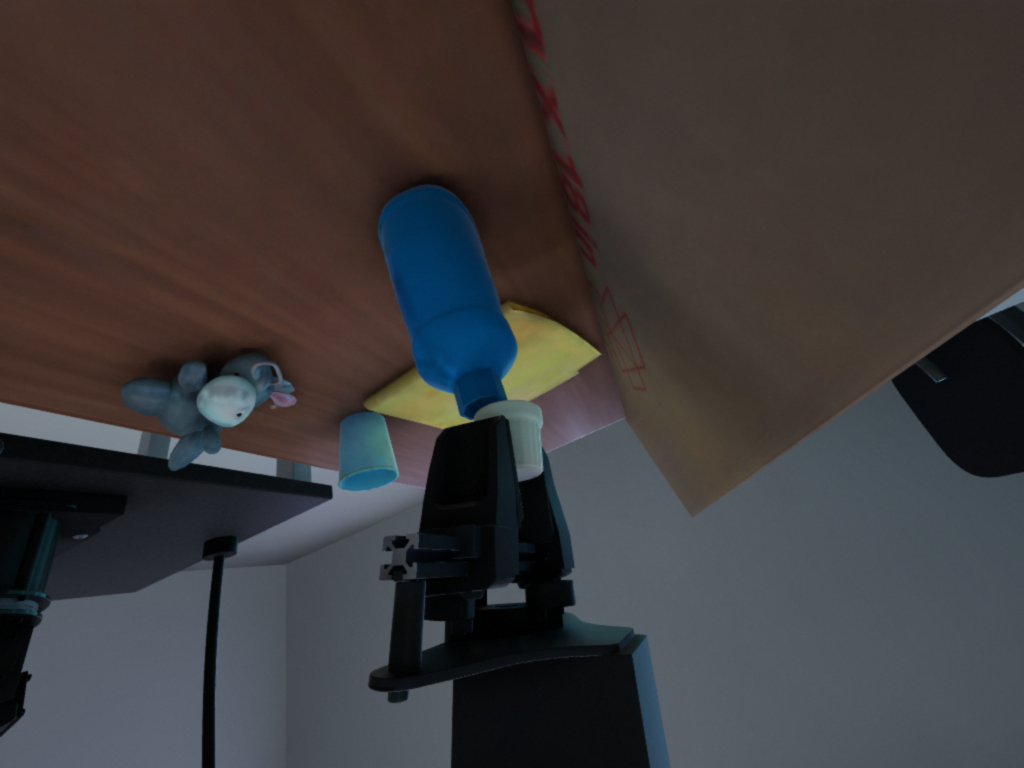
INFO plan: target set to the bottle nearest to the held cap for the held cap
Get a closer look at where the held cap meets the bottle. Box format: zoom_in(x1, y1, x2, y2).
zoom_in(430, 330, 560, 460)
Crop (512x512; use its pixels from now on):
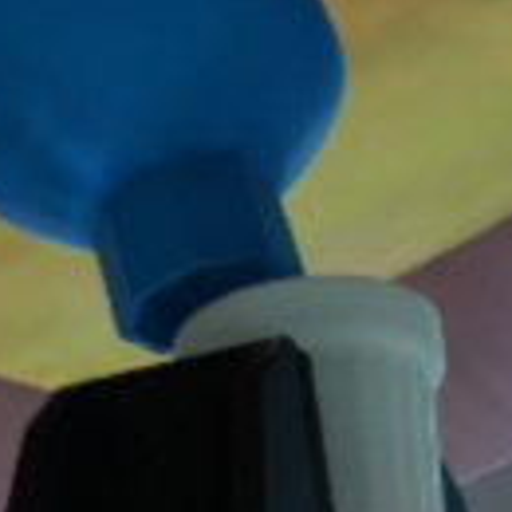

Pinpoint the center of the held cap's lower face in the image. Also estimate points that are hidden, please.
x=305, y=331

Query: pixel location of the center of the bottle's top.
x=212, y=305

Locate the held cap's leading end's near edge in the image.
x=290, y=272

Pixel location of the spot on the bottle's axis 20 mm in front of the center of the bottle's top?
x=265, y=479

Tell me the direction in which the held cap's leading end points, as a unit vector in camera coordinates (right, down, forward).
[-0.11, -0.87, 0.49]

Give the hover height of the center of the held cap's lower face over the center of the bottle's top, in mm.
9.9 mm

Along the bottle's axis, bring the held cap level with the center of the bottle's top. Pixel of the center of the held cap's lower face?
x=276, y=246

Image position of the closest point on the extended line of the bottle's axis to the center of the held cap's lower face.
x=237, y=388

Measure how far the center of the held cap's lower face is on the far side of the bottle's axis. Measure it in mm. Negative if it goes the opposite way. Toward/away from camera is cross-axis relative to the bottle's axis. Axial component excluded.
-8.2

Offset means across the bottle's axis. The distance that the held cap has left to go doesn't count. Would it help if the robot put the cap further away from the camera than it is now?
Yes

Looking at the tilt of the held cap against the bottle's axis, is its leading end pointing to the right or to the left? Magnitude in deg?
Right, 11 degrees

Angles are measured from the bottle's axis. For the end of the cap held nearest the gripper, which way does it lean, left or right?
left
